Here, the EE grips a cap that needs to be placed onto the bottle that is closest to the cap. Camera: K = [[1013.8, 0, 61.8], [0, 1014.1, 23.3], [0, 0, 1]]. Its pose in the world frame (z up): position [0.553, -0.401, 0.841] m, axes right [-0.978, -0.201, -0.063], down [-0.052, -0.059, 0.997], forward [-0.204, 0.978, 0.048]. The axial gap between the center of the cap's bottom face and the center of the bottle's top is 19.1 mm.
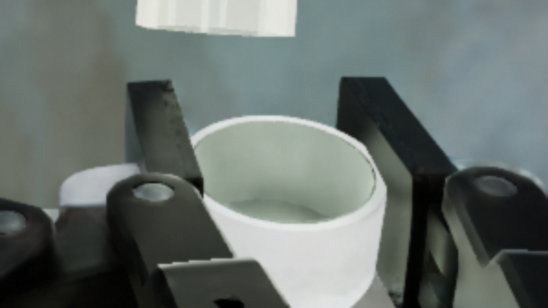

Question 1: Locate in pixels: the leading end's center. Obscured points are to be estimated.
[281, 167]

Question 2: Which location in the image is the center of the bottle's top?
[213, 30]

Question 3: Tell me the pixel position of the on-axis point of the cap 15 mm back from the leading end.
[273, 249]

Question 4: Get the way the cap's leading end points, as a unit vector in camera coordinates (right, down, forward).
[-0.01, -0.90, -0.43]

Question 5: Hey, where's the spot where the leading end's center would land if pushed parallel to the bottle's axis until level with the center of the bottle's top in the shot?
[290, 39]

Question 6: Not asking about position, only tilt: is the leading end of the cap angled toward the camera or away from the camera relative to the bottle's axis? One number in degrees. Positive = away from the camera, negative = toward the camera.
-23

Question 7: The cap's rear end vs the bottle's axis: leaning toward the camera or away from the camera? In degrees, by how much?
away, 23°

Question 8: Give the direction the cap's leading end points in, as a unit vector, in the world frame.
[0.15, -0.37, -0.92]

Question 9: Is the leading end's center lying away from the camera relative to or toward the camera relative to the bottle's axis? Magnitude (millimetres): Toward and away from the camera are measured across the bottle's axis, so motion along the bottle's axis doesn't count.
Hard to tell from this view: somewhere between 24.0 mm toward and 3.0 mm toward. I'd look again from closer, or from another side.

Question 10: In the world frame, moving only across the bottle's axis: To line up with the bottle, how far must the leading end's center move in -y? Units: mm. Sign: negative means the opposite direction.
-14.8

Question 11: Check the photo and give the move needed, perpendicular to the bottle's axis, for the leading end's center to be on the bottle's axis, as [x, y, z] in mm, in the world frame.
[6.5, 14.8, 0.0]

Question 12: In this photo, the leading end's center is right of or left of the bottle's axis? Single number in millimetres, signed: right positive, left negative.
11.6

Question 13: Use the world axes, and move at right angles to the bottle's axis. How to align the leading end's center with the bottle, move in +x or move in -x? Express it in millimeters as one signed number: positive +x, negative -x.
6.5

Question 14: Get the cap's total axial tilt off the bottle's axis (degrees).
23°
